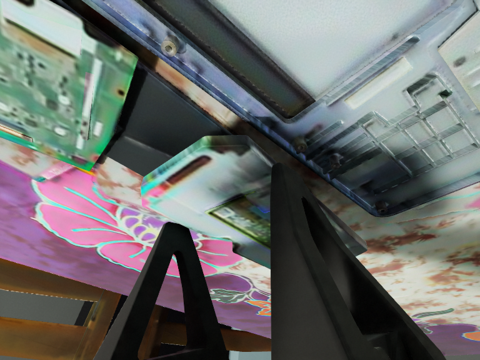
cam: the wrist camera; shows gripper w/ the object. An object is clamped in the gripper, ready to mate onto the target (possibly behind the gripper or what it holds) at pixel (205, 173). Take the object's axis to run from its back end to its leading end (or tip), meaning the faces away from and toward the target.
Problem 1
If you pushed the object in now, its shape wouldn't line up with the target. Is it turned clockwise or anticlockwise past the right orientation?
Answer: It's turned clockwise past it.

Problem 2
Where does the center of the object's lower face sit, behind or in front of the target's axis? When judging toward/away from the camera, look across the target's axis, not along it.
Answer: In front

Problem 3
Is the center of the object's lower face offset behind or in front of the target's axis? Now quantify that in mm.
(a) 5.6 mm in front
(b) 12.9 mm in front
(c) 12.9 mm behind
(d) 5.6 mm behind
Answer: a

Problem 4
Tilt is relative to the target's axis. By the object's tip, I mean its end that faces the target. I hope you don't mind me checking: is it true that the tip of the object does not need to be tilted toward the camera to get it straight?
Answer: Yes
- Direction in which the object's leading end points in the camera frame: [0.09, -0.78, 0.62]
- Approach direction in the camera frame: [0.08, -0.75, 0.66]
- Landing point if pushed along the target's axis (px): (261, 174)
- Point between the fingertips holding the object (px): (221, 200)
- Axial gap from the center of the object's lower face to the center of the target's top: 31.7 mm
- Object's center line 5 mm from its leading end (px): (259, 227)
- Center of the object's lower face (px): (259, 219)
